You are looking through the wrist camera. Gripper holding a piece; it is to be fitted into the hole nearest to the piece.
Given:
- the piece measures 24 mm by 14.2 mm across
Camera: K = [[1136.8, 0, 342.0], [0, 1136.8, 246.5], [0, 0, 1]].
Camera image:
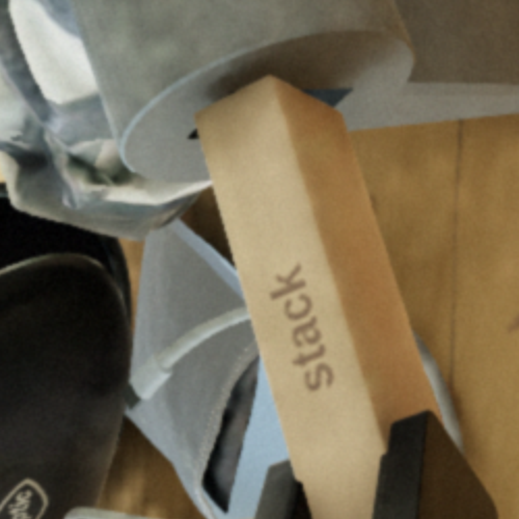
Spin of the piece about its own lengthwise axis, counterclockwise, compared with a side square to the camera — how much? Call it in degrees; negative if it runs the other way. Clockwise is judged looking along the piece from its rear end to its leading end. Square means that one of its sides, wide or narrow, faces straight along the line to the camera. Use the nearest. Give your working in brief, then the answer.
Across its leading end, its midline runs from [232, 130] to [308, 92]
Square to the camera, that would run from [226, 125] to [313, 98]
So it's rolled about 24° counterclockwise
Final answer: 24
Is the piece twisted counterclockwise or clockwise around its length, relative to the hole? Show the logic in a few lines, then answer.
Across its leading end, its midline runs from [232, 130] to [308, 92]
Matched to the hole, that would run from [246, 132] to [294, 89]
So it's rolled about 27° clockwise
Final answer: Clockwise
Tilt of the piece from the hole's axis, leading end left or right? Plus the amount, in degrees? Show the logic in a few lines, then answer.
Leading end at [270, 111]
50 mm back along its center line: [363, 421]
If it were straight, that would be at [384, 415]
The difference has a component of 21.7 px left
At about 6.95 px/mm, that's 21.7 / 6.95 = 3.1 mm
Its rear end leans asin(3.1 / 50) = 4° that way, so its leading end points right
Final answer: Right, 4°
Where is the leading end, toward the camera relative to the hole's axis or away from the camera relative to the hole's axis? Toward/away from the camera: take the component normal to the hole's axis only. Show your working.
Leading end at [270, 111], hole at [271, 113]
Gap along the axis ≈ 3.2 mm
Pushed straight in, it lands at [263, 94]
Its miss has a component of 20.8 px toward the camera
Scale that way ≈ 2.4 px/mm
Offset = 20.8 / 2.4 = 8.7 mm
Final answer: Toward
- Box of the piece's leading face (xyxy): [190, 72, 342, 145]
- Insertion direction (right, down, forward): [-0.35, -0.90, 0.25]
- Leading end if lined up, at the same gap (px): [277, 130]
